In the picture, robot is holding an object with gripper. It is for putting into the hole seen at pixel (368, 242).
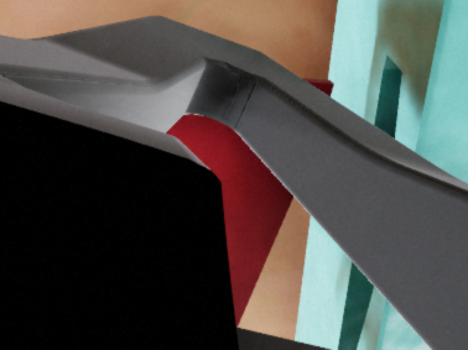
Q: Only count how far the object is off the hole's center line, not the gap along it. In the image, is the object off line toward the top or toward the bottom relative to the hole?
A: Toward the top
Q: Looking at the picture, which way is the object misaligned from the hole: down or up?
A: Up
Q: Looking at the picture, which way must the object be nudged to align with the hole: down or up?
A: Down
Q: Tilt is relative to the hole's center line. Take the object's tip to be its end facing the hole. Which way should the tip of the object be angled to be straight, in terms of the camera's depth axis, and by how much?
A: Toward the camera, 13°
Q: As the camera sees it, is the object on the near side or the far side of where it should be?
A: the far side
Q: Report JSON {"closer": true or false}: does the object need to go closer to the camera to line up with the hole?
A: {"closer": true}
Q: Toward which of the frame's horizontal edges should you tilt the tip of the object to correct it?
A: Toward the top edge
